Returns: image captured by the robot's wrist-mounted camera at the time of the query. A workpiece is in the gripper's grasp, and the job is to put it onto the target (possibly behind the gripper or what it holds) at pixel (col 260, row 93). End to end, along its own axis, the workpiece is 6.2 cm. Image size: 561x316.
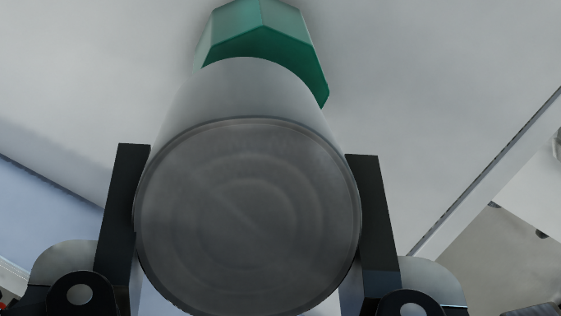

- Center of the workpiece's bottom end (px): (243, 135)
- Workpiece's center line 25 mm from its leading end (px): (244, 164)
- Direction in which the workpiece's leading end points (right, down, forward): [0.06, -0.32, 0.95]
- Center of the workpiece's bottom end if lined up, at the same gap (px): (263, 121)
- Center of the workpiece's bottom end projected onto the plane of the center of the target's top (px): (241, 105)
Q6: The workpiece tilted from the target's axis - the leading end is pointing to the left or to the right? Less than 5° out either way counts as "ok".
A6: ok
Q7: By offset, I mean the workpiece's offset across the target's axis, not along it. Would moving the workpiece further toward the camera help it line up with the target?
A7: Yes
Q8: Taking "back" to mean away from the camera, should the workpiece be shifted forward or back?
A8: forward
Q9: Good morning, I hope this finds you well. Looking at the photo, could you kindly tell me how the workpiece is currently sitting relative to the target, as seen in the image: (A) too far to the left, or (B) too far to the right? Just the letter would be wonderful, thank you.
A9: A
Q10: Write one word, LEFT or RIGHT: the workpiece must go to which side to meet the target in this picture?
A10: RIGHT
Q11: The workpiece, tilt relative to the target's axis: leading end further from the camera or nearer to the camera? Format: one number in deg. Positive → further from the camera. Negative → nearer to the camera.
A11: 9
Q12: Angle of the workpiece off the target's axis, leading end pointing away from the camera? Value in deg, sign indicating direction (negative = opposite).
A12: 9
